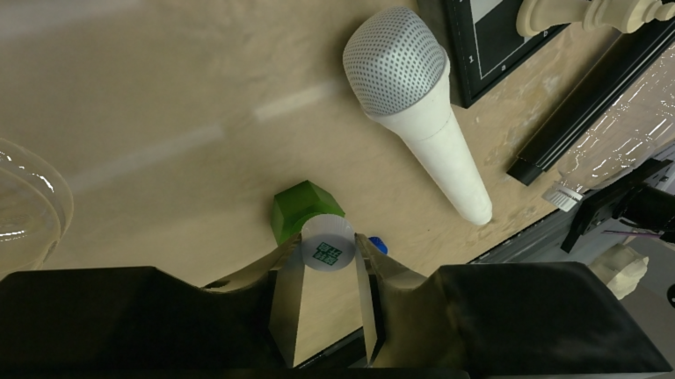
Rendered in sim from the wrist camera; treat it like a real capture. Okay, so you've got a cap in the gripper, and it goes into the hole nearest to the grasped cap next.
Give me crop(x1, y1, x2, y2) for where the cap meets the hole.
crop(260, 130, 420, 290)
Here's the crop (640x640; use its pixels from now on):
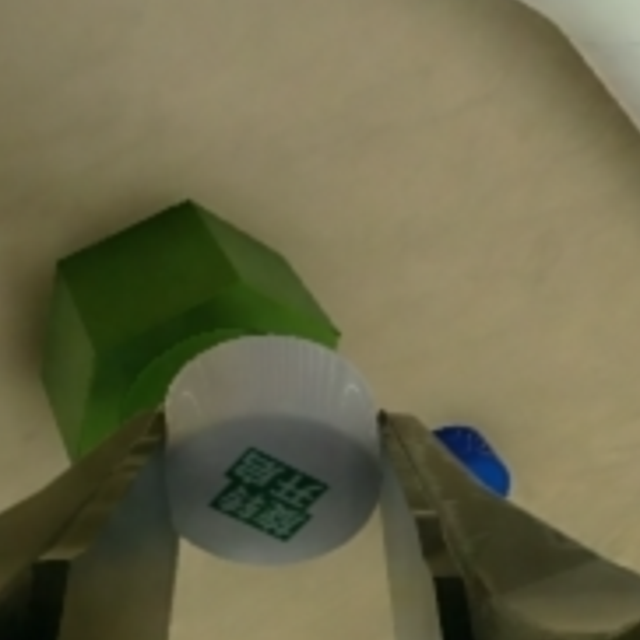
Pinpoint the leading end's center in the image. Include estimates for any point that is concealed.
(269, 415)
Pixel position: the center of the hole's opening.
(211, 404)
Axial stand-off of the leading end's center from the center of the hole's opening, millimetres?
21.1 mm
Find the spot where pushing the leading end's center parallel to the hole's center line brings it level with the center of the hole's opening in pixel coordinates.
(219, 329)
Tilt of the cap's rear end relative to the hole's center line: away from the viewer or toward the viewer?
toward
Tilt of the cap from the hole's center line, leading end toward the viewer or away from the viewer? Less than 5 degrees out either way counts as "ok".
away
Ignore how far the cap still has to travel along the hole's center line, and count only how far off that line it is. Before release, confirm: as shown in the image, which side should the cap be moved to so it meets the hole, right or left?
Left
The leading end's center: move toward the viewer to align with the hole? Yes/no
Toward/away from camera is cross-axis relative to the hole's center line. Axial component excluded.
no
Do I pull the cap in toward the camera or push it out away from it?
Push it out away from the camera, 14.3 mm.
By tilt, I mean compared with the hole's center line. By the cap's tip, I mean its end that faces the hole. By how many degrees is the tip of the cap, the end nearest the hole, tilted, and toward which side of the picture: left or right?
21.0° to the right
